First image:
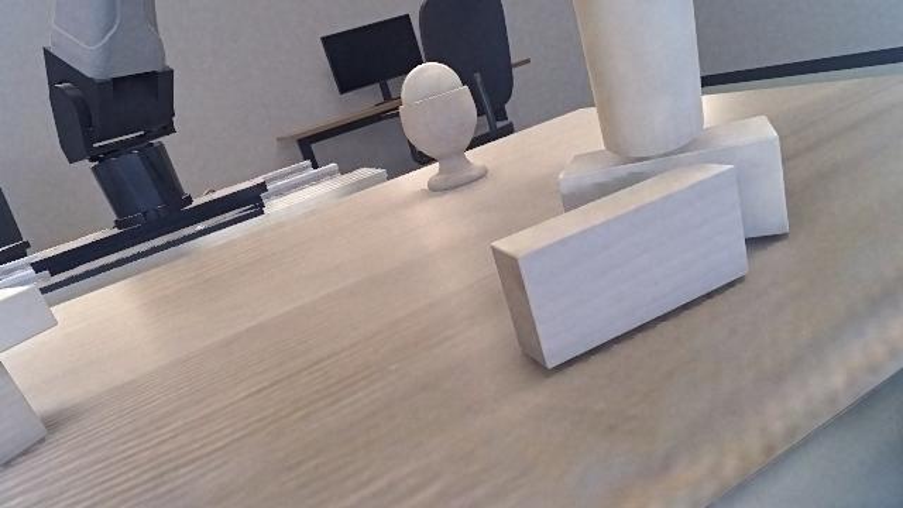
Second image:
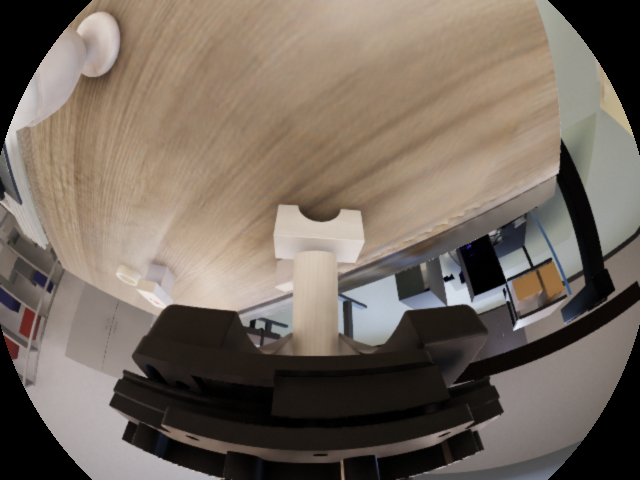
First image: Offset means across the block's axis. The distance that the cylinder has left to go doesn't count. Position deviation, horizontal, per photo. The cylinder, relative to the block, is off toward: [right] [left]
Left
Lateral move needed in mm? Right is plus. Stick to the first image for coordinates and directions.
2 mm
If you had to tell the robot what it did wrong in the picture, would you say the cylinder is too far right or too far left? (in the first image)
I'd say it's too far left.
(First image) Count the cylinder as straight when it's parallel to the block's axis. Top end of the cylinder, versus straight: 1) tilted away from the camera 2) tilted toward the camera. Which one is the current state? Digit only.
2
